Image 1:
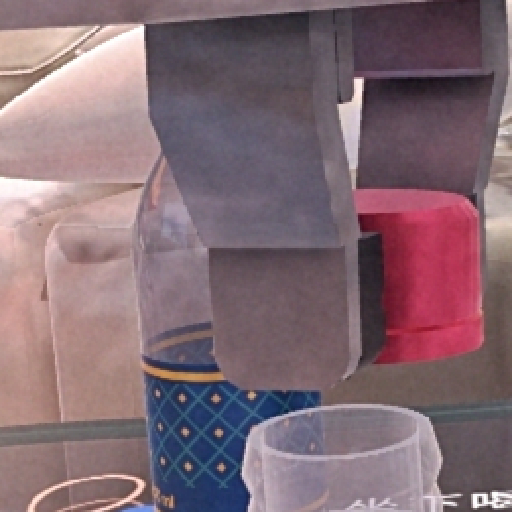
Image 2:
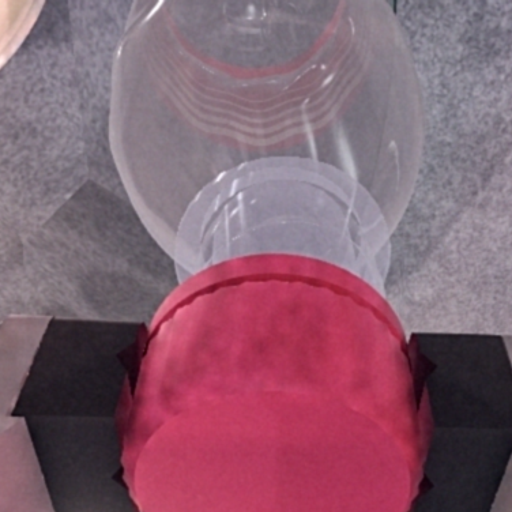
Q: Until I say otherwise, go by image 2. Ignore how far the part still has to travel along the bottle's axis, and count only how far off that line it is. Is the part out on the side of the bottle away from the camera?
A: No
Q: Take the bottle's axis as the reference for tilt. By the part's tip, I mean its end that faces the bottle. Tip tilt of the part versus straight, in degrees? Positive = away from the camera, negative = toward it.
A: +2°
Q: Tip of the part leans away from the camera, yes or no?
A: Yes
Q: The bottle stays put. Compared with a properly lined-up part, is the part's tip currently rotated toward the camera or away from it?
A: The tip is rotated 2° away from the camera.
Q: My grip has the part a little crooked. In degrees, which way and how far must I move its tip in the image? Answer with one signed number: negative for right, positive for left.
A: 4°
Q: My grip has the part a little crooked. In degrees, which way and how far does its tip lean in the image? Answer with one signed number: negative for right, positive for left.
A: -4°
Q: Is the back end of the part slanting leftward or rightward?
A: It slants leftward.
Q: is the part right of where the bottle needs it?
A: no
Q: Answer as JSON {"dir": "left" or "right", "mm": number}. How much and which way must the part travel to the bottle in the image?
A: {"dir": "right", "mm": 2}
